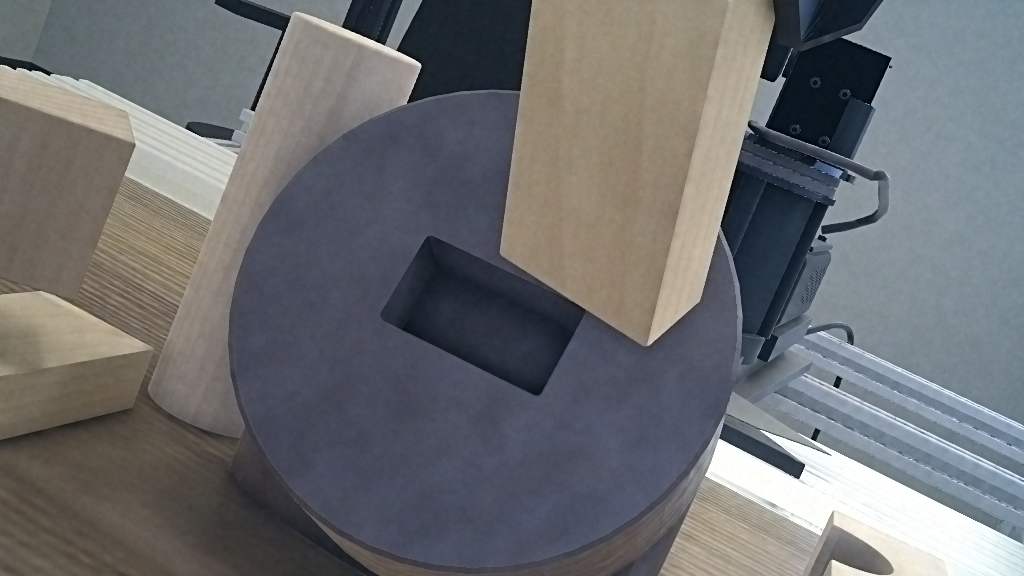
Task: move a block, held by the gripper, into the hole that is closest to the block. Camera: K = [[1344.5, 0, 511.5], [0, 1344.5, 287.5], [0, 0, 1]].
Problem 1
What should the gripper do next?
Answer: Swing the block's tail end 12° left and 24° closer to the camera, pivoting on its leading end. Twist it 12° counterclockwise, as seen from its tail end. Shift the block 20.1 mm left and 6.0 mm farther from the camera. Then slide it straight in.
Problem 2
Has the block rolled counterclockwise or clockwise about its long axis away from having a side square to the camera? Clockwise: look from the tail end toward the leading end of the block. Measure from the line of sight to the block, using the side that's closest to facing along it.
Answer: Clockwise
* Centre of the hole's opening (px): (482, 313)
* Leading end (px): (598, 279)
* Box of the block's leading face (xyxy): [497, 214, 701, 350]
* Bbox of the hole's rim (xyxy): [377, 233, 587, 397]
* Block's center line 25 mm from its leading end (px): (624, 153)
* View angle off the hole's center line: 21°
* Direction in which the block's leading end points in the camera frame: [-0.11, 0.73, 0.67]
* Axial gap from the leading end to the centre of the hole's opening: 23.6 mm
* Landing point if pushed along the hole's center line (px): (599, 330)
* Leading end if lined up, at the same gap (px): (469, 261)
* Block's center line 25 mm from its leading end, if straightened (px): (597, 212)
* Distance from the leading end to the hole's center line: 20.9 mm
